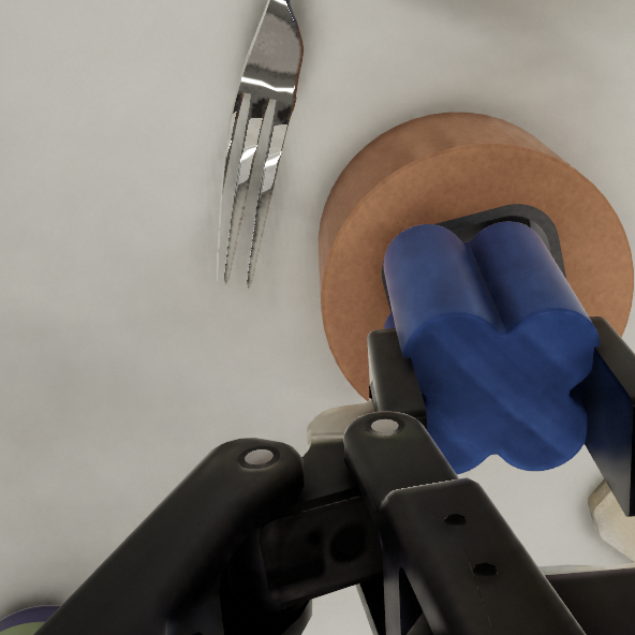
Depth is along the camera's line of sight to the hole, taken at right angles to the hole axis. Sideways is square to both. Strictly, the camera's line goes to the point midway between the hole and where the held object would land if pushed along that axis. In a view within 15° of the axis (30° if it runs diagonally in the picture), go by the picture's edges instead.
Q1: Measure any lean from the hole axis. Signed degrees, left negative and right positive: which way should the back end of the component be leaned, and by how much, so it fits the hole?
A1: +3°
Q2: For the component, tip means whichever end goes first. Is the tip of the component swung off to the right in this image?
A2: Yes.
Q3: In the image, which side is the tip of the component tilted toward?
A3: Right
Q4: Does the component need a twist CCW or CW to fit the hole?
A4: It needs a 14° twist CCW.
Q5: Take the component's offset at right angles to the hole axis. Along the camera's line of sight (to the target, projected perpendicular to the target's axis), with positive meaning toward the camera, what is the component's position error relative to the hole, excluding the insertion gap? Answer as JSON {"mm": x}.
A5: {"mm": 7.9}
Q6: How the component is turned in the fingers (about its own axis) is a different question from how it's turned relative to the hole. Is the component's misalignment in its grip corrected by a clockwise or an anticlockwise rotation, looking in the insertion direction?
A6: Anticlockwise
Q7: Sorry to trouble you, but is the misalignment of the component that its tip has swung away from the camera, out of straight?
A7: No
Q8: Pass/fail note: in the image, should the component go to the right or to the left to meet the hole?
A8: To the right
